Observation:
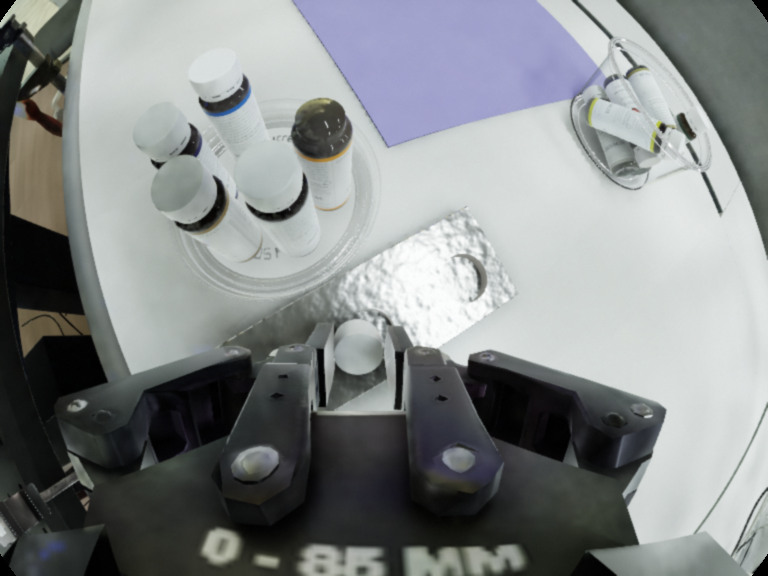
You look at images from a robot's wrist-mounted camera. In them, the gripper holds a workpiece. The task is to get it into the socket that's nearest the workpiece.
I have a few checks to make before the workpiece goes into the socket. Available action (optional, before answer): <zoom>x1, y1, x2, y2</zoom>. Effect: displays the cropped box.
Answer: <zoom>280, 250, 420, 390</zoom>
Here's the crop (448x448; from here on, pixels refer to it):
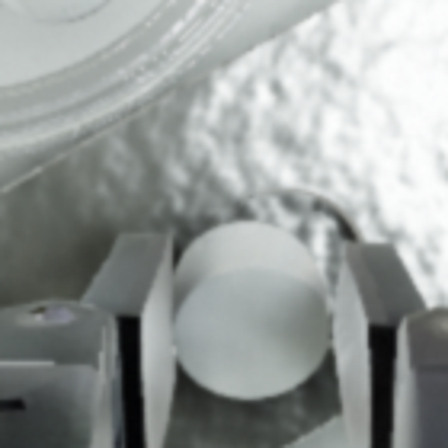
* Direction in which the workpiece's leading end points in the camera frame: [-0.14, -0.36, 0.92]
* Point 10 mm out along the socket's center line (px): [292, 275]
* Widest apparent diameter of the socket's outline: 172 px
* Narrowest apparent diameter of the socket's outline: 170 px
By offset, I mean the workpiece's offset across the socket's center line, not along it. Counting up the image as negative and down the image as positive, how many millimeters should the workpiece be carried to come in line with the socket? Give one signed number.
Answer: -1.5 mm
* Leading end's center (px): [245, 285]
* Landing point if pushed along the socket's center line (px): [244, 283]
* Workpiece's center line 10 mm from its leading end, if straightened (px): [247, 287]
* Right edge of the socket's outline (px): [372, 273]
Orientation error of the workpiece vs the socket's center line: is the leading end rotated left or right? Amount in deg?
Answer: 2.6° left
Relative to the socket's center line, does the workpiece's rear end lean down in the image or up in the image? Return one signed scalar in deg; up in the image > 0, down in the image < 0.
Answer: -28.3
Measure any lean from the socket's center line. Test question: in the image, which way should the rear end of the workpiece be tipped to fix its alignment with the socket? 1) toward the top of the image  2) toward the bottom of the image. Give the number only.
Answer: 1
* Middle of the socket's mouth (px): [287, 273]
